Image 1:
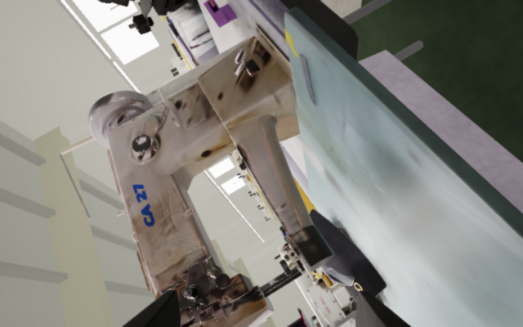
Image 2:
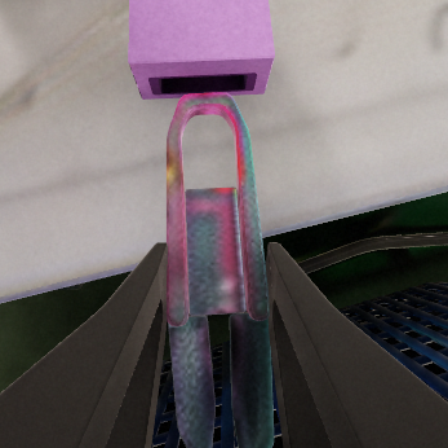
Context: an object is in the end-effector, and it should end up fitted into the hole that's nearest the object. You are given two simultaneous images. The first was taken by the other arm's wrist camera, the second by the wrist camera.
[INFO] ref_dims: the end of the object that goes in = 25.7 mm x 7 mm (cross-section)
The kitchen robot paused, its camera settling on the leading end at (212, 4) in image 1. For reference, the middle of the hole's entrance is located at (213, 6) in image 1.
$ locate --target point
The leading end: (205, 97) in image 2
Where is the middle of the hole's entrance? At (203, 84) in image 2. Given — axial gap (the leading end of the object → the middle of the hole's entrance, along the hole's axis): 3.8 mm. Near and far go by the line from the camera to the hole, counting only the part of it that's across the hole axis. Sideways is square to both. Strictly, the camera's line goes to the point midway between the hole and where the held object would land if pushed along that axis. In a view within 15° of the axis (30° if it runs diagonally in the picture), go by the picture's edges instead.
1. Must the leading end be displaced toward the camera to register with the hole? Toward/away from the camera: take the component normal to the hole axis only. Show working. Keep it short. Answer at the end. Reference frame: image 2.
Image 2: leading end at (205, 97), hole at (203, 84)
Image 1: leading end at (212, 4), hole at (213, 6)
Let g be the gap along the axis, d the offset away from image 2's camera, and s the offset to the right in image 2
s ≈ 0.7 mm
In image 2 it looks 4.1 mm out along the axis: 0.88 g + 0.48 d = 4.1
In image 1 it looks 1.6 mm across the axis (right is positive): 1.0 d - 0.02 s = 1.6
Solving: g = 3.8 mm, d = 1.6 mm
So: yes
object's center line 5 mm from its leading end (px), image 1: (211, 2)
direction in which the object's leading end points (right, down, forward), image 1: [0.29, 0.19, 0.94]
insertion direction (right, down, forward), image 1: [0.28, 0.19, 0.94]
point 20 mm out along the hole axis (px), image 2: (206, 141)
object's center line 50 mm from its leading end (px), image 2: (215, 254)
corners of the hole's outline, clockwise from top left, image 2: (157, 78), (247, 74), (245, 89), (161, 93)
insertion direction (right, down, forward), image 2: [-0.05, -0.95, 0.32]
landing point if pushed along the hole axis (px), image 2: (205, 86)
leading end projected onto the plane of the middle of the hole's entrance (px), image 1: (213, 5)

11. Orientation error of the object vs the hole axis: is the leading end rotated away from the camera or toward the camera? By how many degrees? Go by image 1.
0°

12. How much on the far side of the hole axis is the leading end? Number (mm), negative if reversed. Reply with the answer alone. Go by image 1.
+0.7

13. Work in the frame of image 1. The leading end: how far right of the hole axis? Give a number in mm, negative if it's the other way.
+1.6
